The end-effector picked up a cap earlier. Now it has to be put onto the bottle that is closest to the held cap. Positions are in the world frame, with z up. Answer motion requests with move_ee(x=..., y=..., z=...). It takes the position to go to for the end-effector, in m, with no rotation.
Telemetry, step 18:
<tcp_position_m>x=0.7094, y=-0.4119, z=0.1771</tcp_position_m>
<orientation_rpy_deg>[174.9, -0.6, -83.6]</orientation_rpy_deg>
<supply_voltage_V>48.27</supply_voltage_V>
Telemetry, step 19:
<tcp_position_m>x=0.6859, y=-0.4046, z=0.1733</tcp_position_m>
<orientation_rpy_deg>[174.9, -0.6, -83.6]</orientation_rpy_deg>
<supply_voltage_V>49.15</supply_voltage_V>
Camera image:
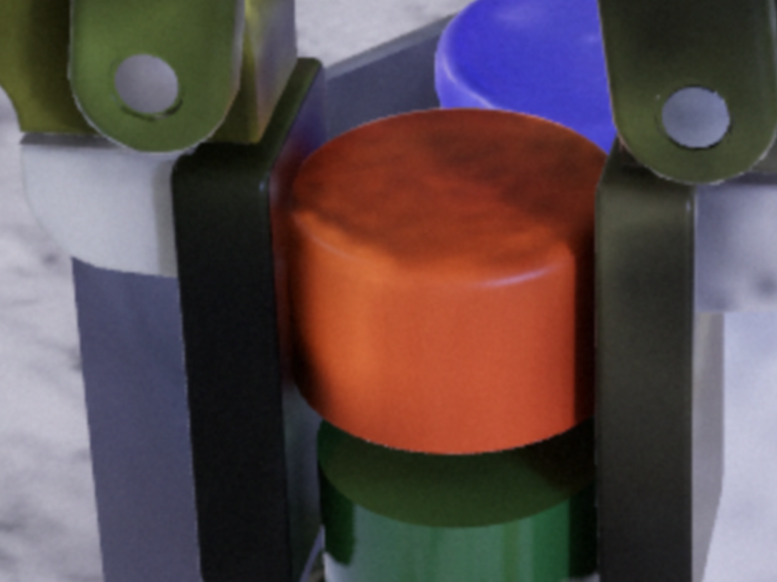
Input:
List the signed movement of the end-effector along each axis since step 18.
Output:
x=-0.0235, y=0.0073, z=-0.0038

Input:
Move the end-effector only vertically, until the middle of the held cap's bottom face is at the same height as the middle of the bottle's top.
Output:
move_ee(x=0.6859, y=-0.4046, z=0.1673)

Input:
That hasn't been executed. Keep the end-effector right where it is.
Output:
move_ee(x=0.6859, y=-0.4046, z=0.1733)

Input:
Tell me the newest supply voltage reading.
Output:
49.15 V
